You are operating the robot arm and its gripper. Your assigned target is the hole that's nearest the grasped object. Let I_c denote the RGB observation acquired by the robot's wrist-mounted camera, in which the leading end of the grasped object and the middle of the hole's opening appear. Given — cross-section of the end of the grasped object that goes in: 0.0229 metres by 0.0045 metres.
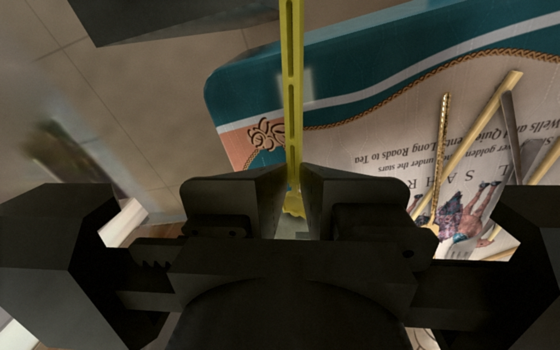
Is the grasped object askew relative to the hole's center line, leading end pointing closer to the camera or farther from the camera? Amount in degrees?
1° farther
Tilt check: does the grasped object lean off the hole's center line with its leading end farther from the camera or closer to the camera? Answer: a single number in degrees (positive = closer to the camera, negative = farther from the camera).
-1
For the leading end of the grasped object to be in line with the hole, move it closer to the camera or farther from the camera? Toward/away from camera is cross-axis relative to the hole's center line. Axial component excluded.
closer
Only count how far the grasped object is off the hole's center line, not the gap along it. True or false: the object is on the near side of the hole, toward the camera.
False
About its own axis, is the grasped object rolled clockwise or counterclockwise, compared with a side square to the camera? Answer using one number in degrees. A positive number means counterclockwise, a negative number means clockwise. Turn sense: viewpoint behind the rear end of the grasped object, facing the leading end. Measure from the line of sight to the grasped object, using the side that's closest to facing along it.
-22
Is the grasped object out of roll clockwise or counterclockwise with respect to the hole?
clockwise
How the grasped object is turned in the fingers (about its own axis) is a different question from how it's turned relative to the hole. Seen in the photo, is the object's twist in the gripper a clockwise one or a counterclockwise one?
It's a clockwise twist.
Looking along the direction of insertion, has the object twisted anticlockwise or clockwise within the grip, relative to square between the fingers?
clockwise
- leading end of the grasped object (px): (295, 214)
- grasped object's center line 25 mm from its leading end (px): (295, 191)
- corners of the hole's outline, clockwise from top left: (295, 231), (328, 232), (328, 239), (294, 239)
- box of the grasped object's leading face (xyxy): [282, 209, 308, 220]
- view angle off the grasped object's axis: 42°
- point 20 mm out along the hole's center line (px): (310, 217)
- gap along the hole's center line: 8.3 mm
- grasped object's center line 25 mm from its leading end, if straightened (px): (292, 191)
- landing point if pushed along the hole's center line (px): (296, 221)
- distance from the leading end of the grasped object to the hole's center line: 18.8 mm
